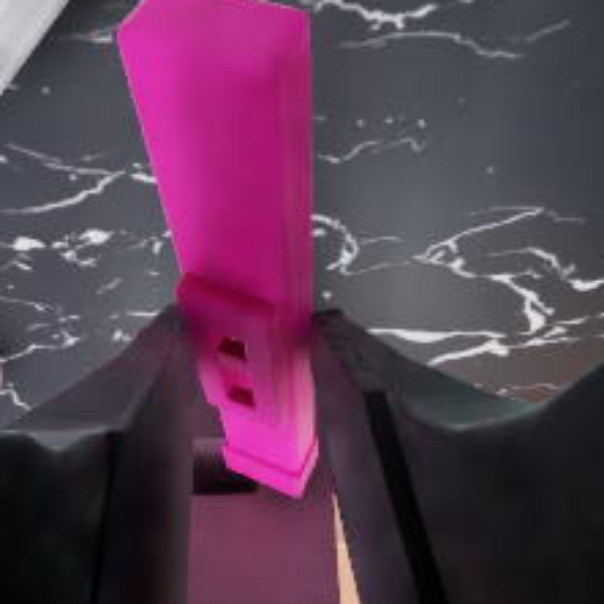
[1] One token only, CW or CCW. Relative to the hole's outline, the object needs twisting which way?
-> CCW

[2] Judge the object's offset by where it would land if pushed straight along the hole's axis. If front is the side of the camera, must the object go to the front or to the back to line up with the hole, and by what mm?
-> To the back, 7.5 mm.

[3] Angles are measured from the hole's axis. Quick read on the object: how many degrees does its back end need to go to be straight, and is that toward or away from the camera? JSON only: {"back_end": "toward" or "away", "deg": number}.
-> {"back_end": "away", "deg": 6}

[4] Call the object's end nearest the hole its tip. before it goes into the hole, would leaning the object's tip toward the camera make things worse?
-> no

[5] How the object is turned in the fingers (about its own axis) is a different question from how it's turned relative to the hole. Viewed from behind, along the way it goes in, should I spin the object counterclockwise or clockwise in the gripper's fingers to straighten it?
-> counterclockwise

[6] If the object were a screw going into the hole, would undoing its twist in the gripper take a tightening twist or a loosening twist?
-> It would take a loosening twist of 29 degrees.

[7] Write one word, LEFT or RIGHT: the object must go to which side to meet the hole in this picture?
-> LEFT

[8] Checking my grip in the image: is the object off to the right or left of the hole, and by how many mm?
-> Right, 17.8 mm

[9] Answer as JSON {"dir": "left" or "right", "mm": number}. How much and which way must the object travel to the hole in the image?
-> {"dir": "left", "mm": 17.8}
